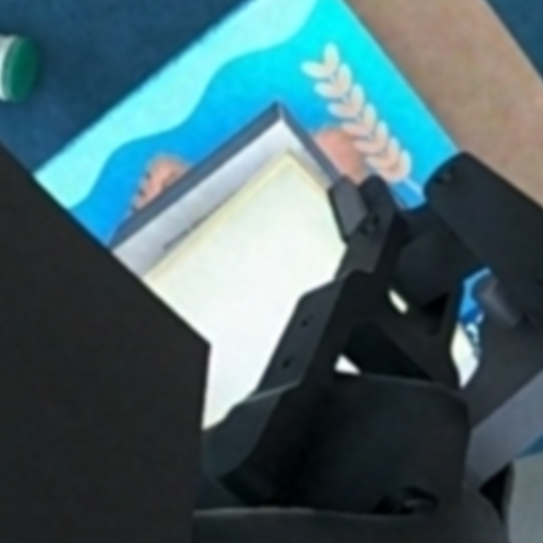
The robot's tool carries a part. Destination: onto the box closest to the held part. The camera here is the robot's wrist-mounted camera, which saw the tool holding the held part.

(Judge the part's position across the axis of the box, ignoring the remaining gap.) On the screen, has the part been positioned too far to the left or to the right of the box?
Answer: It has been positioned too far to the left.

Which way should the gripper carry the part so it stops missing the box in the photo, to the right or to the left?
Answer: It should carry it to the right.

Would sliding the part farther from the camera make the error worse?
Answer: No

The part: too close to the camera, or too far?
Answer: Too close

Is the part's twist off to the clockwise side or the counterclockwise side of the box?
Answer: counterclockwise

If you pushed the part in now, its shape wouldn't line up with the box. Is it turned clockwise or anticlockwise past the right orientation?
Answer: It's turned anticlockwise past it.
